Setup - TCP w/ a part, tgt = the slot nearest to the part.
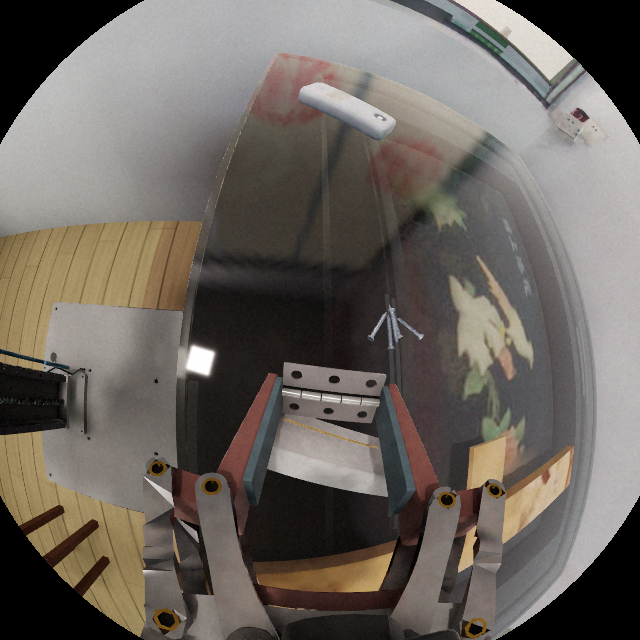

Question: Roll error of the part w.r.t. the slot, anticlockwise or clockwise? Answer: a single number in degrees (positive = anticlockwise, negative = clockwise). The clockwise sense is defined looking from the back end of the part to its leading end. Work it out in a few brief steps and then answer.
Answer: Across its leading end, its midline runs from (281, 412) to (371, 422)
Matched to the slot, that would run from (281, 414) to (371, 421)
So it's rolled about 3° clockwise
So: -3
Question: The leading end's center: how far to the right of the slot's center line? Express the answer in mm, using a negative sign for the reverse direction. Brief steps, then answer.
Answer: Leading end at (327, 418), slot at (333, 435)
Gap along the axis ≈ 8.7 mm
Pushed straight in, it lands at (320, 430)
Its miss has a component of 13.8 px to the left
Scale that way ≈ 1.79 px/mm
Offset = 13.8 / 1.79 = 7.7 mm
So: -7.7
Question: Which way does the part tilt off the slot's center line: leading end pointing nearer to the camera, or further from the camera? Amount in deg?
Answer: further, 16 degrees
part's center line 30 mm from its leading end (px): (335, 374)
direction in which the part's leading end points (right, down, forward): [-0.11, 0.91, 0.39]
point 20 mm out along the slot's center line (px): (349, 408)
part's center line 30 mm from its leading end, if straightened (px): (352, 373)
